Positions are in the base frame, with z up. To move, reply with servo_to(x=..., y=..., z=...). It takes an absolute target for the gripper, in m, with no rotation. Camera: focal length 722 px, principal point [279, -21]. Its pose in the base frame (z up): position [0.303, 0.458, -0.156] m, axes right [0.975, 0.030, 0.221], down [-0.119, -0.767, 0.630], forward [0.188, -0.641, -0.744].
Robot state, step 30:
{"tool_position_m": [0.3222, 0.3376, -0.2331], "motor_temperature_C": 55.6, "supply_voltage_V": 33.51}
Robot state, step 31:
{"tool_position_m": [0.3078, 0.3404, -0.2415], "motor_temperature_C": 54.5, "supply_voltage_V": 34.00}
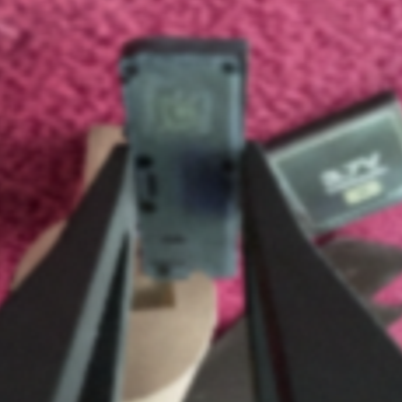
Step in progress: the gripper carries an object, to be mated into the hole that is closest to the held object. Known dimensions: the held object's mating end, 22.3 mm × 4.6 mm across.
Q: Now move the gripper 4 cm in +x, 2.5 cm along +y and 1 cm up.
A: servo_to(x=0.3478, y=0.3654, z=-0.2315)
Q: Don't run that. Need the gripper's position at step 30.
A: [0.3222, 0.3376, -0.2331]
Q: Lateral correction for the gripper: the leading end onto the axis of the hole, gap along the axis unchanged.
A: servo_to(x=0.2934, y=0.3444, z=-0.2414)
